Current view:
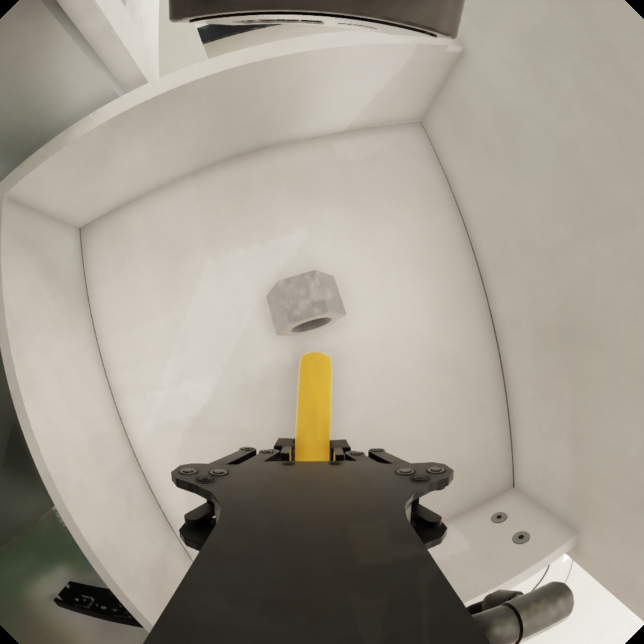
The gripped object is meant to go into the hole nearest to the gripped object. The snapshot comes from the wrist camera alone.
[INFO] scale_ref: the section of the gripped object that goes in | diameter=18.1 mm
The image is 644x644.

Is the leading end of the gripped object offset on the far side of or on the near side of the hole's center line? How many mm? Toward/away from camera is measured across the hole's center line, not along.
Hard to tell from this view: probably between 1 mm to the near side and 10 mm to the far side. I'd look again from closer, or from another side.

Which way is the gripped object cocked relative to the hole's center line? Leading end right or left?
Right

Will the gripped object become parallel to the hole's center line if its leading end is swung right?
No

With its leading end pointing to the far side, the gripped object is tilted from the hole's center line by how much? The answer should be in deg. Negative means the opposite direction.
2
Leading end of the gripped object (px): (316, 353)
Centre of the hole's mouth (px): (311, 325)
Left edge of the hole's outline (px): (291, 331)
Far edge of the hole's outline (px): (312, 329)
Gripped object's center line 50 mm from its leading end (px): (312, 445)
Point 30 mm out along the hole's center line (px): (327, 379)
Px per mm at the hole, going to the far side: 0.4
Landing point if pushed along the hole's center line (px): (308, 328)
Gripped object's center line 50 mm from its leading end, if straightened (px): (342, 441)
